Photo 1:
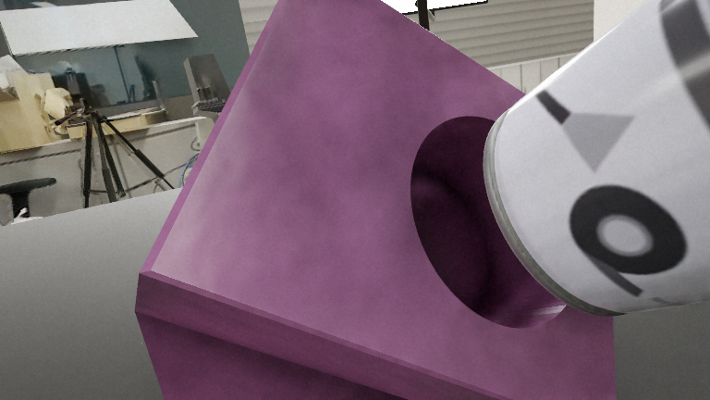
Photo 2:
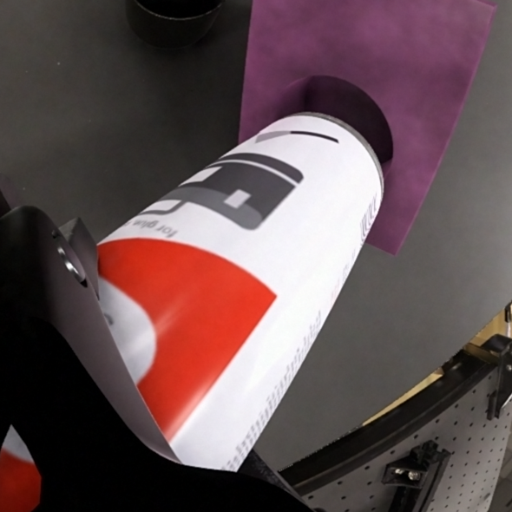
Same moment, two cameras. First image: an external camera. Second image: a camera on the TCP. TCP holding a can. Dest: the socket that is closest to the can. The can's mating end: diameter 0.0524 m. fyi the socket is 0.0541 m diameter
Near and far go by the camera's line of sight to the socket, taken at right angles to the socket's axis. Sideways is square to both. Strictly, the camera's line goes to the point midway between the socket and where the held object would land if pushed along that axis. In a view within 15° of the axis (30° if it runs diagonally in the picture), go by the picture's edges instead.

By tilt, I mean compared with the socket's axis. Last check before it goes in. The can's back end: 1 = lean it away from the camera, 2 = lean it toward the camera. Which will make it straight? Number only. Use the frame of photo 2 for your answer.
1

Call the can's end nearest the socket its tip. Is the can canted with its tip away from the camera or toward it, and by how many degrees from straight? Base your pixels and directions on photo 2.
Tip away from the camera, 4°

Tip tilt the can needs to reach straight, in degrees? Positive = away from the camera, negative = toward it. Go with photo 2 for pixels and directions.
-4°

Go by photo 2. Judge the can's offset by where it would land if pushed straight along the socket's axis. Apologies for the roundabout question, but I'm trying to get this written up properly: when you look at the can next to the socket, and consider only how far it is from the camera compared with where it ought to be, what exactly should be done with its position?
Move it closer to the camera

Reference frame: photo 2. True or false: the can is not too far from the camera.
False

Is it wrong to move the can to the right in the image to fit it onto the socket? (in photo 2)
Yes

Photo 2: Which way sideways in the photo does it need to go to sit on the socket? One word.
left

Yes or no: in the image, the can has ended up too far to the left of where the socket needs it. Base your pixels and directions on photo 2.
No
